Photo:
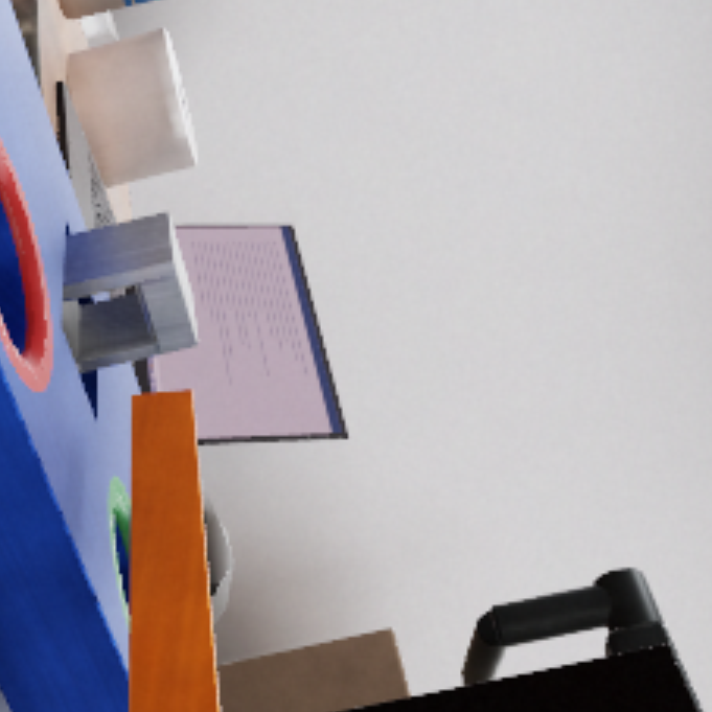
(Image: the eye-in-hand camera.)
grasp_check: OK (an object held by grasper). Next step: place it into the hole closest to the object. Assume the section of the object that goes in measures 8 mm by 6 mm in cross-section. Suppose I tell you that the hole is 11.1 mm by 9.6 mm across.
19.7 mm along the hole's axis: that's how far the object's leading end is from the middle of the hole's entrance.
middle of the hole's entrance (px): x=106, y=322
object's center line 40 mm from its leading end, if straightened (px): x=183, y=670
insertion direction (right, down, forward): [-0.08, -0.50, 0.86]
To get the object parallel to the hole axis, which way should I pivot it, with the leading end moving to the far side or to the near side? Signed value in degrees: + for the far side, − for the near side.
0
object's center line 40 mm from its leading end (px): x=176, y=670
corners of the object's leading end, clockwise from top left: x=130, y=392, x=192, y=387, x=195, y=417, x=134, y=423
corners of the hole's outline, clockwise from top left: x=59, y=304, x=135, y=287, x=152, y=340, x=77, y=357
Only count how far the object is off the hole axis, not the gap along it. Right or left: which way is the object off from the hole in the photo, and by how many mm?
Right, 7.4 mm
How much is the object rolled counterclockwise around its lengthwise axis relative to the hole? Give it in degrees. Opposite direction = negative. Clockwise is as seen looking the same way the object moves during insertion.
-9
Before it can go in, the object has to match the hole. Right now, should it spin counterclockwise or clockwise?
counterclockwise
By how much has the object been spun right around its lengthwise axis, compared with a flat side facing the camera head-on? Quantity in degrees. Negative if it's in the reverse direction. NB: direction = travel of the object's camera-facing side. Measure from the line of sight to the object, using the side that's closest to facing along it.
-2
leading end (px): x=163, y=405
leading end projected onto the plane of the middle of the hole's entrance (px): x=156, y=316
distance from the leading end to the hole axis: 0.74 cm
